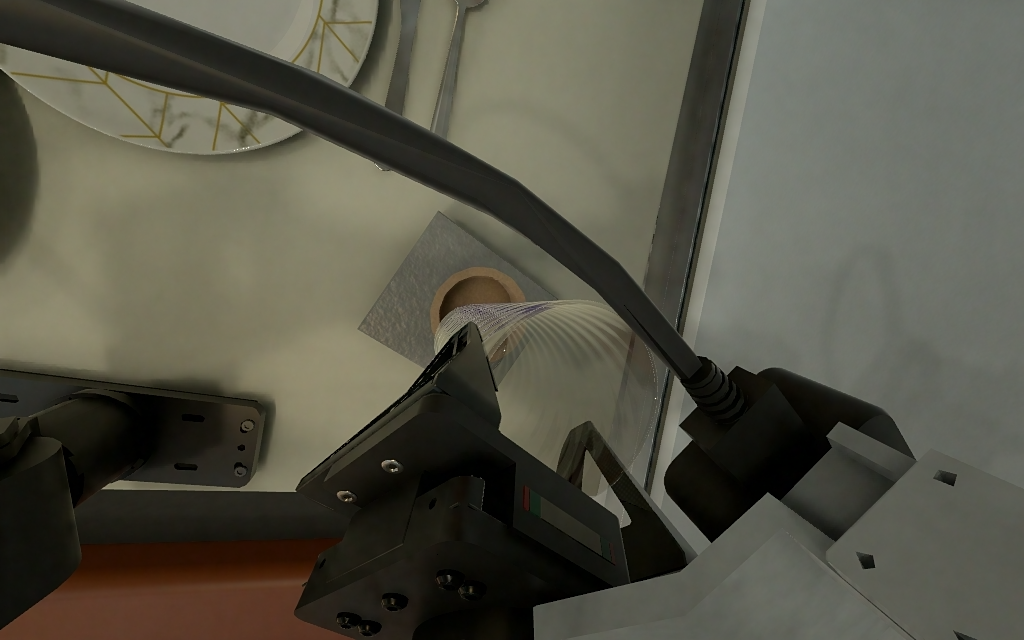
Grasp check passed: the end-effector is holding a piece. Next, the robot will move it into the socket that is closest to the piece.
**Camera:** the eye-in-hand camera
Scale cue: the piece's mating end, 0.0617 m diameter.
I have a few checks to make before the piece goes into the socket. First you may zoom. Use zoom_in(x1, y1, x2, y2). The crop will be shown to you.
zoom_in(360, 200, 620, 460)
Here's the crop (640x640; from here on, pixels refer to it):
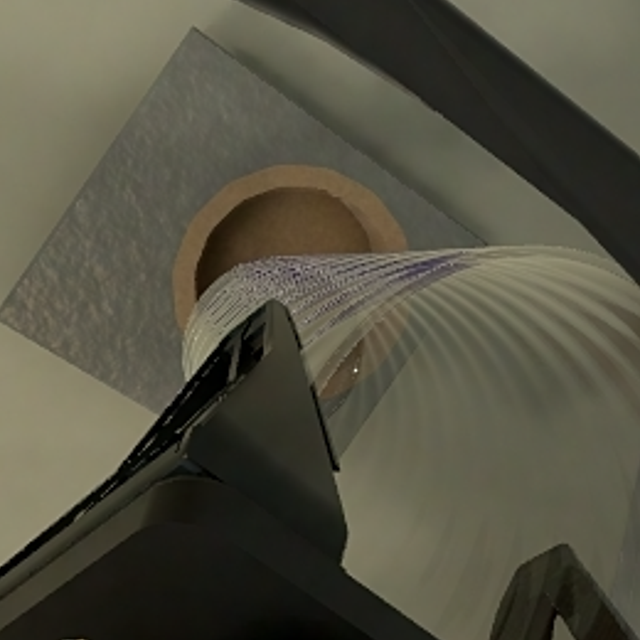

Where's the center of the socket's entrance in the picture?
x=296, y=286

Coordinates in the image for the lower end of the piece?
x=275, y=349

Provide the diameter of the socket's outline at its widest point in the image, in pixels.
200

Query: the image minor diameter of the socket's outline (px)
195

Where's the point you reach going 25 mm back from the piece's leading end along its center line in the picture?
x=298, y=364

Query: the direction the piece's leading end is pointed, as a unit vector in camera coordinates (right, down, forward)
[-0.37, -0.12, 0.92]

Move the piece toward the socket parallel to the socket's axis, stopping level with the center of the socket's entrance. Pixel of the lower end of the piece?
x=272, y=344

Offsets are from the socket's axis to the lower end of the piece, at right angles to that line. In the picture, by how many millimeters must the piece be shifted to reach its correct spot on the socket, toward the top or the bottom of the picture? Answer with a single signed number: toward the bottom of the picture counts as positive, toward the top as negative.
-18 mm

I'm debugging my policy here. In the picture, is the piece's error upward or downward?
Downward

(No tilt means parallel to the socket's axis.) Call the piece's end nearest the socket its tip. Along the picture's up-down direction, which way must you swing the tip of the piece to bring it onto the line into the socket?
Upward

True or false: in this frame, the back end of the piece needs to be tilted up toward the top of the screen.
False

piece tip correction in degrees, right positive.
8

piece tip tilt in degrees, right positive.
-8
